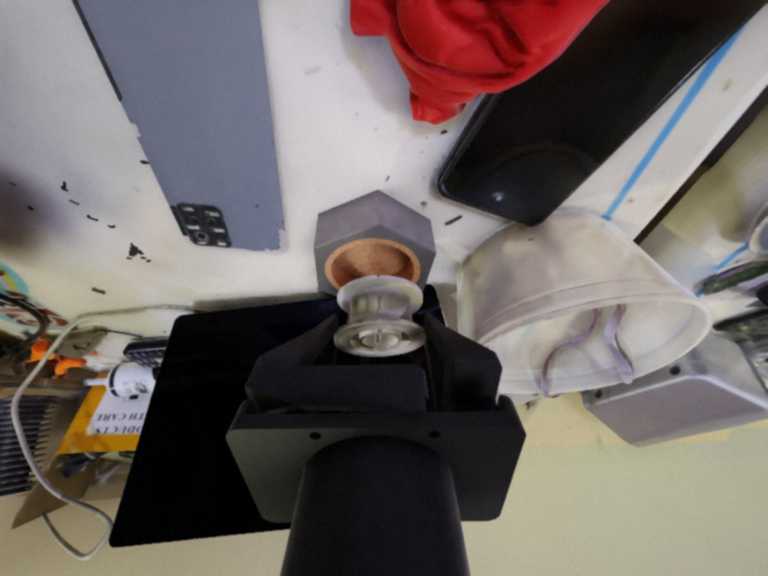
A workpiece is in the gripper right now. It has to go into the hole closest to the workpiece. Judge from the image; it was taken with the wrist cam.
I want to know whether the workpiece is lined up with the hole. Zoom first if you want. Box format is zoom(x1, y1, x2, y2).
zoom(280, 170, 480, 370)
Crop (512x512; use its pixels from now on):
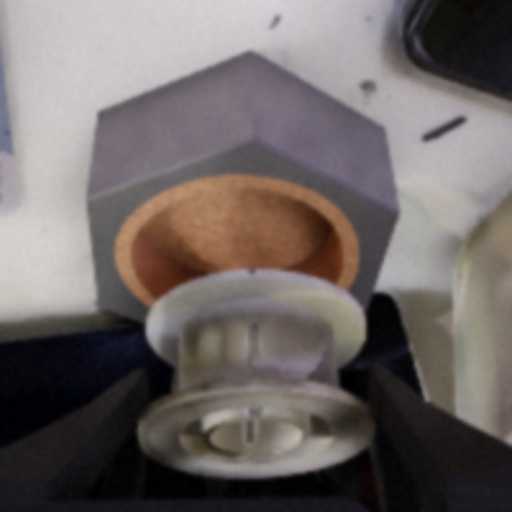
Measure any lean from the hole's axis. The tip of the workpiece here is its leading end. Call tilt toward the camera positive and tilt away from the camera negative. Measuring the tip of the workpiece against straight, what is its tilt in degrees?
+5°
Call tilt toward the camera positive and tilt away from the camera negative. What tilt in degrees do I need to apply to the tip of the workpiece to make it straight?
-5°
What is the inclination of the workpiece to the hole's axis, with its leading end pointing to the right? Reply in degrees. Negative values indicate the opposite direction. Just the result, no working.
1
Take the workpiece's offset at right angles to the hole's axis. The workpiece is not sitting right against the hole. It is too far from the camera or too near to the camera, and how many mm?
Too far from the camera, by 3.1 mm.
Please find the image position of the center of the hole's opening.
(239, 264)
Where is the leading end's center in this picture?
(257, 329)
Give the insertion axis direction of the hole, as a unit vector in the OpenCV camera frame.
[-0.03, -0.80, 0.59]
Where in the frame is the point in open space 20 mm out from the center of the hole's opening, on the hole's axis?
(240, 324)
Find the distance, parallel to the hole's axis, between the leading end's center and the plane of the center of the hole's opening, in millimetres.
19.7 mm
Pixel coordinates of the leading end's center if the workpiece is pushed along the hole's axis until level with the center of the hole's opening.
(255, 271)
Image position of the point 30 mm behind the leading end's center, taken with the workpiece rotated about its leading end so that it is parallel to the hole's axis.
(261, 432)
